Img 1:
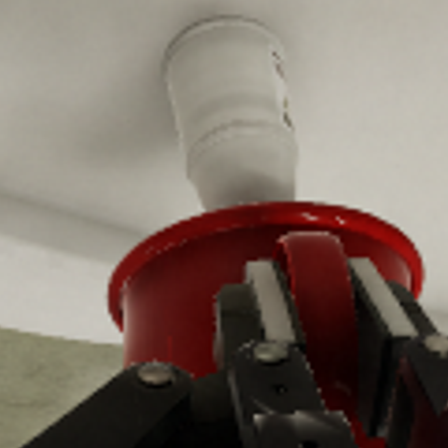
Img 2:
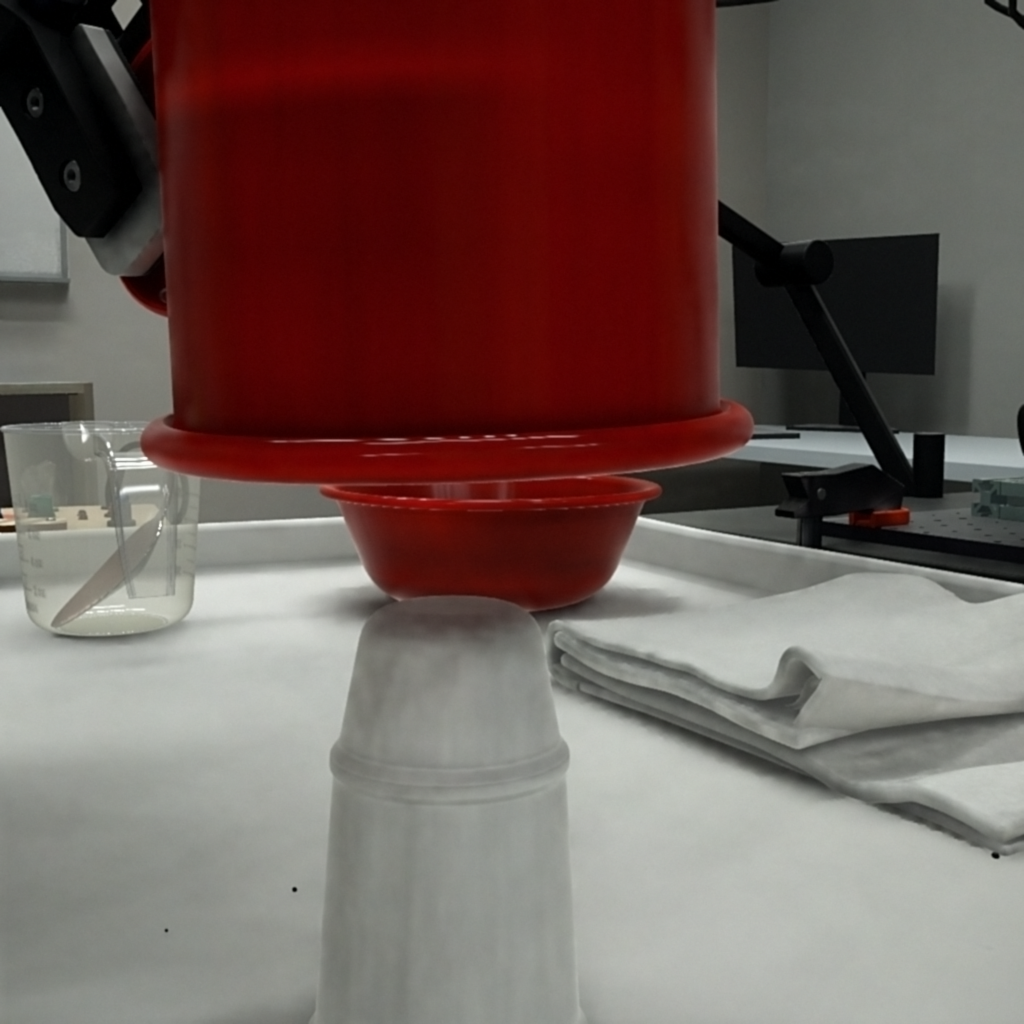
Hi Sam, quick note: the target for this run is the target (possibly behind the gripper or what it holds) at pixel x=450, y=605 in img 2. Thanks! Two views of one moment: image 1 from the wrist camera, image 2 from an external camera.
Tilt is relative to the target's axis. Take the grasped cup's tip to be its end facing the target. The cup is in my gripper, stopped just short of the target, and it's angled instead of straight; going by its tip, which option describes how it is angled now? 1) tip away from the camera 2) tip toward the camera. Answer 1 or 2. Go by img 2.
1
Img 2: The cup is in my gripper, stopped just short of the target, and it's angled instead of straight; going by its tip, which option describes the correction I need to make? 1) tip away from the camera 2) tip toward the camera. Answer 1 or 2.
2
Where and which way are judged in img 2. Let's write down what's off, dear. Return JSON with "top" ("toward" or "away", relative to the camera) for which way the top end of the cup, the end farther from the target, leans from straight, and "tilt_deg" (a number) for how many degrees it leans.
{"top": "toward", "tilt_deg": 3}
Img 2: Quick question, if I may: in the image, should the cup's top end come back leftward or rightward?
It should come back 2° rightward.
